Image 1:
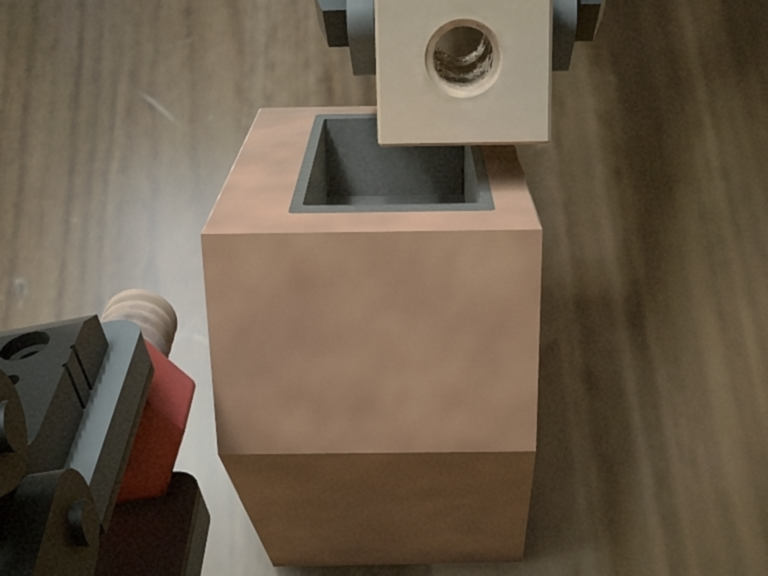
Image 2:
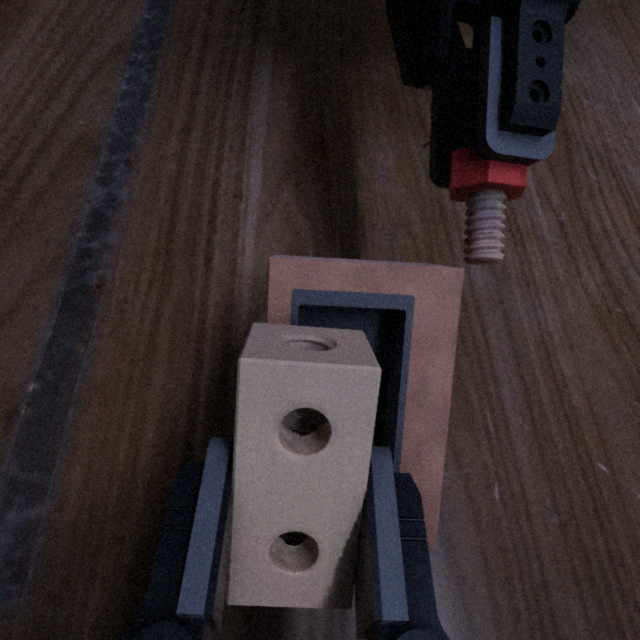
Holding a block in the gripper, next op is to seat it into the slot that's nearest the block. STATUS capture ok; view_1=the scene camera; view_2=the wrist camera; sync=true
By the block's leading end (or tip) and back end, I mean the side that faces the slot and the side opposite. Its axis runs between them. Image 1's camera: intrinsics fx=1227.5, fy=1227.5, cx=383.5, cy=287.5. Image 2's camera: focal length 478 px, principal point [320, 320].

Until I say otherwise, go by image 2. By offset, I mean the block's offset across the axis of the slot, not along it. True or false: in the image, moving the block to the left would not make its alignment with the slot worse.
False
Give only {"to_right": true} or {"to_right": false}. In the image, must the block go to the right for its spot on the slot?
{"to_right": true}
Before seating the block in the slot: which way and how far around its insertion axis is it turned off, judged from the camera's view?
clockwise 2°
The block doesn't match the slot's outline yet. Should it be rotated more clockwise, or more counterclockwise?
It should be rotated more counterclockwise.
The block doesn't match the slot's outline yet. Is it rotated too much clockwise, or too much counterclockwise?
It's rotated too much clockwise.
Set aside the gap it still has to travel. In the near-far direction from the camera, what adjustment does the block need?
Move it nearer the camera.
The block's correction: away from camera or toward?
Toward the camera.
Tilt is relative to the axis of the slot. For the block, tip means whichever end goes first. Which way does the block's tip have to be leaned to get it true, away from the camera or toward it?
Away
